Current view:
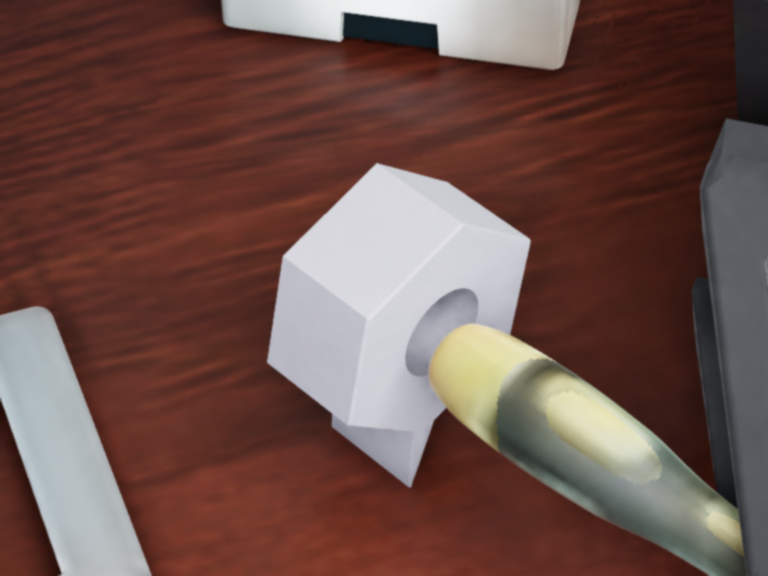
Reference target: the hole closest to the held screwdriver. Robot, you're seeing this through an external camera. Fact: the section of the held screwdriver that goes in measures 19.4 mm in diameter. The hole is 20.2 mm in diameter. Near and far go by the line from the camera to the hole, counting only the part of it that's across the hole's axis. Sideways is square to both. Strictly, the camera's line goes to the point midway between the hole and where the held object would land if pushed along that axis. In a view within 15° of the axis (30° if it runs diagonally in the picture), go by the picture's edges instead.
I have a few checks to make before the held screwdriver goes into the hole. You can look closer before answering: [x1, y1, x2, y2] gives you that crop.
[300, 156, 720, 576]
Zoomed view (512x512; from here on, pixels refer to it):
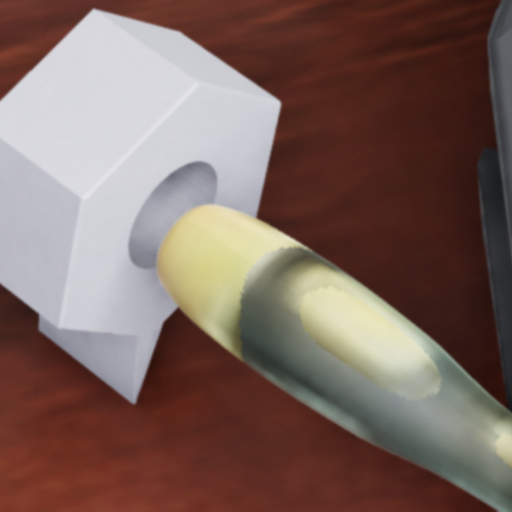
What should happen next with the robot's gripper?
Swing the held screwdriver's rear end 6 degrees toward the camera, pivoting on its leading end. Shift the held screwdriver 2.4 mm up in the image and 3.4 mm away from the camera. Then slide it straight in.
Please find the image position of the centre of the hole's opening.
(173, 215)
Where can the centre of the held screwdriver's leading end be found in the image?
(175, 235)
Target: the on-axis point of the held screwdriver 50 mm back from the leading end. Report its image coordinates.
(424, 408)
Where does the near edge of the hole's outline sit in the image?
(148, 196)
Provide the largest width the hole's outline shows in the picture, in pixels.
125 px
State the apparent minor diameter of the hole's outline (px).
61 px
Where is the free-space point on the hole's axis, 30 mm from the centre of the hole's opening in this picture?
(308, 314)
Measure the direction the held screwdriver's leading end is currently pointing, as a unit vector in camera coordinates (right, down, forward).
[-0.75, -0.52, 0.42]
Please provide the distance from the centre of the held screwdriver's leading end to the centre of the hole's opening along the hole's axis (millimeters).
4.4 mm
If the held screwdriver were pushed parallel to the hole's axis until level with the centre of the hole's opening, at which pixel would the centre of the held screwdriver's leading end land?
(156, 221)
